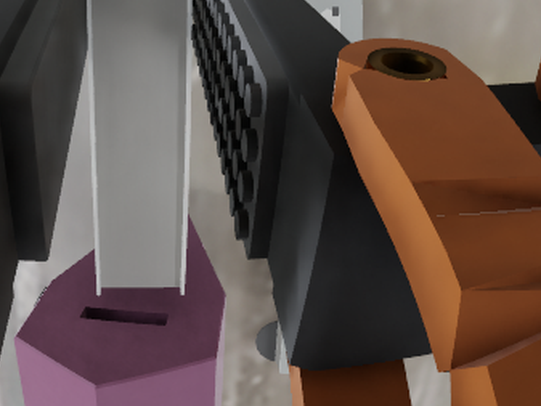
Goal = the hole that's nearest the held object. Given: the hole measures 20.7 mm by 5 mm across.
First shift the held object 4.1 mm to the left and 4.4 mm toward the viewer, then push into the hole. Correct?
Not yet. That move goes the wrong way. Tilt the held object's tail end 6 deg away from the viewer, pivoting on its leading end. Twist it 12 deg clockwise, as seen from its tail end. Move the held object 4.1 mm to the left and 4.4 mm away from the viewer. Then guide it straight in.

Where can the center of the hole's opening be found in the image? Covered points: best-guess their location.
(124, 316)

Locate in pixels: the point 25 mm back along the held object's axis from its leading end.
(140, 196)

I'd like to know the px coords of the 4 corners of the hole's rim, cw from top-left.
(85, 306), (169, 313), (165, 325), (79, 317)

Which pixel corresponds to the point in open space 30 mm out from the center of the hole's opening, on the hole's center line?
(118, 205)

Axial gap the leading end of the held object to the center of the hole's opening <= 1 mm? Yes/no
no

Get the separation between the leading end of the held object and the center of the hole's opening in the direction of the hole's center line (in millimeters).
10.1 mm

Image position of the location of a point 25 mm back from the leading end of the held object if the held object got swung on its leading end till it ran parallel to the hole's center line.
(136, 191)

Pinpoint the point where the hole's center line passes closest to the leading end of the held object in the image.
(122, 281)

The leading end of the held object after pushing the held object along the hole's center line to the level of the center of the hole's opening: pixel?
(142, 325)
